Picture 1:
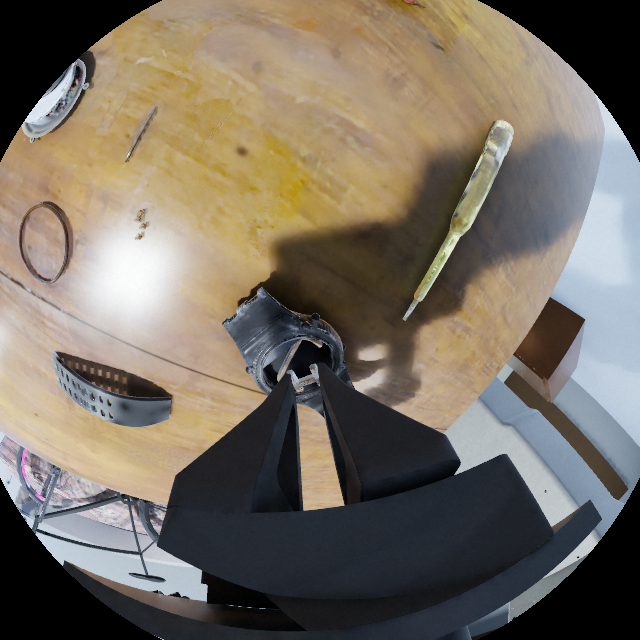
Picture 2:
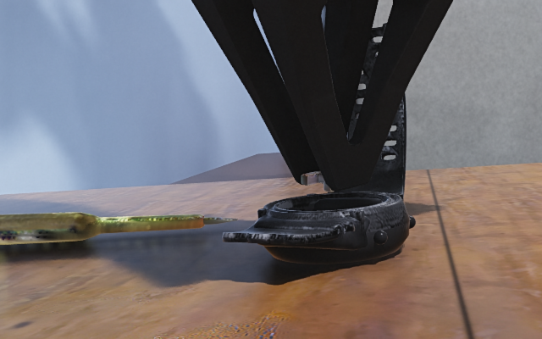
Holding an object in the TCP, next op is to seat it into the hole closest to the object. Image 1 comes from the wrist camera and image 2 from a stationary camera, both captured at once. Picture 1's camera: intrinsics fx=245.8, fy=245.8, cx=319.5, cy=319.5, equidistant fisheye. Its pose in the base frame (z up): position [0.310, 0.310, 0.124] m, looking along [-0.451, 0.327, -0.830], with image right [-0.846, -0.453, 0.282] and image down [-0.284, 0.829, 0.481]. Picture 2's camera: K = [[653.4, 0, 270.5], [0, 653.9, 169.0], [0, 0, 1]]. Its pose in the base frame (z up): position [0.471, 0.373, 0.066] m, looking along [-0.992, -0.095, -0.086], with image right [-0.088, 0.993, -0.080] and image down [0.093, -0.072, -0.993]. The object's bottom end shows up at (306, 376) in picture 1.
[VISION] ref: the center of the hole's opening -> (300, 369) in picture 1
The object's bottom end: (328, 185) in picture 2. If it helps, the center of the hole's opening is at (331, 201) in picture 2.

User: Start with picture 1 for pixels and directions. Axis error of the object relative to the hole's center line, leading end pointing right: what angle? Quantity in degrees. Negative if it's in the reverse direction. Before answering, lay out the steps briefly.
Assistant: Leading end at (306, 376)
10 mm back along its center line: (307, 391)
If it were straight, that would be at (311, 390)
The difference has a component of 3.7 px left
At about 2.29 px/mm, that's 3.7 / 2.29 = 1.6 mm
Its rear end leans asin(1.6 / 10) = 9° that way, so its leading end points right
So: 9
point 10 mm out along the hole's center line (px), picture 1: (304, 383)
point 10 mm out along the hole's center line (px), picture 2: (329, 171)
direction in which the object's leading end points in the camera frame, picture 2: [0.01, 0.97, 0.24]
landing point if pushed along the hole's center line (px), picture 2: (329, 201)
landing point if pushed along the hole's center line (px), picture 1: (303, 368)
